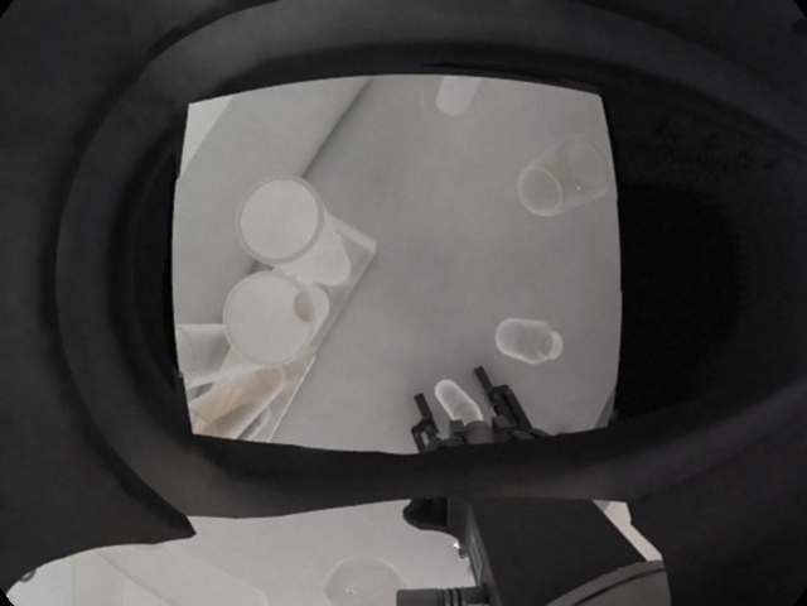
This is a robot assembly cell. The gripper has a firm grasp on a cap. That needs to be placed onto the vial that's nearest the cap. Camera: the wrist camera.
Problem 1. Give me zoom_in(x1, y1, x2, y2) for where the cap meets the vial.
zoom_in(410, 370, 540, 500)
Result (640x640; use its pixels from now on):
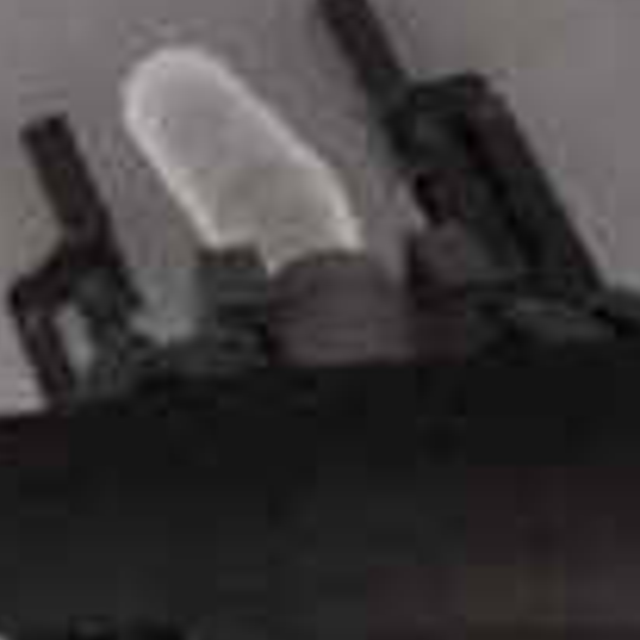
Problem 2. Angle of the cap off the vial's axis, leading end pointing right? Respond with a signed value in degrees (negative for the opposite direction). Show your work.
Leading end at (325,317)
10 mm back along its center line: (342,351)
If it were straight, that would be at (350,347)
The difference has a component of 7.4 px left
At about 7.84 px/mm, that's 7.4 / 7.84 = 0.9 mm
Its tail end leans asin(0.9 / 10) = 5° that way, so its leading end points right
Answer: 5
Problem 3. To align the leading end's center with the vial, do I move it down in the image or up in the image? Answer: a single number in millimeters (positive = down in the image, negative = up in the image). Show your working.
Leading end at (325,317), vial at (305,250)
Gap along the axis ≈ 15.7 mm
Pushed straight on, it lands at (291,275)
Its miss has a component of 23.8 px down in the image
Scale that way ≈ 6.82 px/mm
Offset = 23.8 / 6.82 = 3.5 mm
Answer: -3.5
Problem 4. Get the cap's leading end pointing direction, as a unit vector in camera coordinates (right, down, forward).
[0.00, -0.06, 1.00]
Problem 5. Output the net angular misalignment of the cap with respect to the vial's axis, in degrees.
6°
